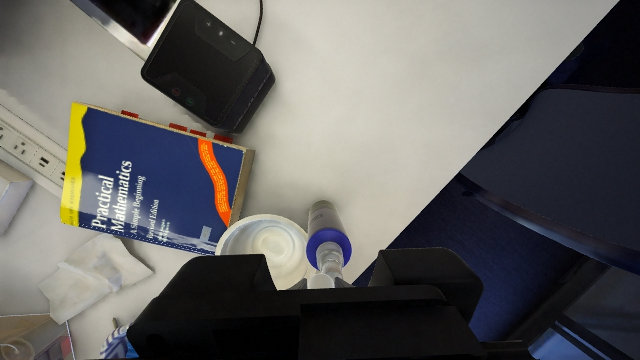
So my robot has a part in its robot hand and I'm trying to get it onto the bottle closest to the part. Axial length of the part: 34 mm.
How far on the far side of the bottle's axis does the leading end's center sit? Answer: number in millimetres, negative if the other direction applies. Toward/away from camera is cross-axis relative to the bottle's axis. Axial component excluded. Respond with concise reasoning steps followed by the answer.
Leading end at [321, 287], bottle at [333, 281]
Gap along the axis ≈ 2.7 mm
Pushed straight on, it lands at [321, 285]
Its miss has a component of 2.0 px further from the camera
Scale that way ≈ 1.09 px/mm
Offset = 2.0 / 1.09 = 1.8 mm
=> 1.8
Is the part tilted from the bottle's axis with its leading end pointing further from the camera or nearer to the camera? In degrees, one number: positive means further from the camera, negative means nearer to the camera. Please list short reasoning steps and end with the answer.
If it were straight, the part would be seen about 37° from end-on
It's seen about 22° from end-on
Its tail end leans 37 - 22 = 15° nearer to the camera, so its leading end points further from the camera
=> 15
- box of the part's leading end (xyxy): [307, 273, 334, 301]
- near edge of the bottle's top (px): [332, 272]
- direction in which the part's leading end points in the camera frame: [-0.01, 0.12, 0.99]
